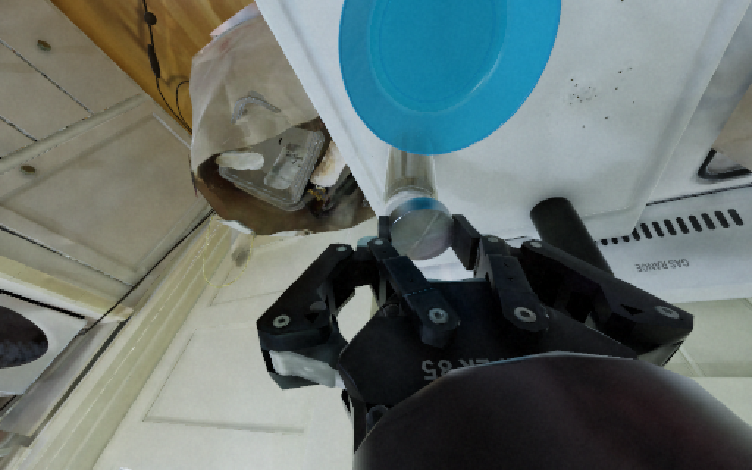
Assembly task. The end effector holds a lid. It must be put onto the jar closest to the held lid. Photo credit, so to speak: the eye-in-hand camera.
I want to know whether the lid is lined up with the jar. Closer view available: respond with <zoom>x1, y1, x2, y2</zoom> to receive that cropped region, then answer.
<zoom>330, 130, 480, 280</zoom>
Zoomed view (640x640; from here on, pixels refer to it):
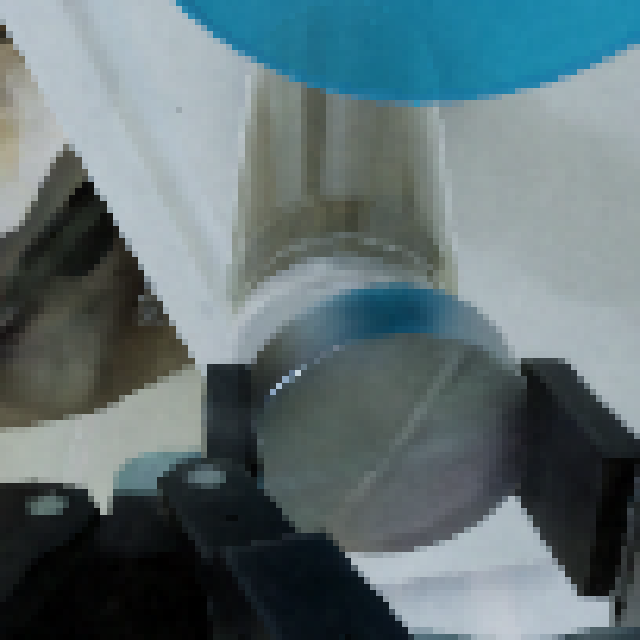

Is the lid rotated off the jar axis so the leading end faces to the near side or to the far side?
Far side

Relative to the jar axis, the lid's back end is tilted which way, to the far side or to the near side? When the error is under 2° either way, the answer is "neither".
Near side

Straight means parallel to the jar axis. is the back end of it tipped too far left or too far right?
right

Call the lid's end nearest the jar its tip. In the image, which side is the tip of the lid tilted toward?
Left
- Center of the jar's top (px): (341, 362)
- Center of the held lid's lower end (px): (376, 400)
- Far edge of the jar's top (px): (344, 436)
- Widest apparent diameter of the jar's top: 224 px
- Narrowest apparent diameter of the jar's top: 158 px
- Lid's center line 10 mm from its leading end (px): (386, 439)
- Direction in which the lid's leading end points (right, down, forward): [-0.02, -0.64, 0.77]
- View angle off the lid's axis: 38°
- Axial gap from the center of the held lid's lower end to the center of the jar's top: 12 mm
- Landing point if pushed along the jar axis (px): (374, 350)
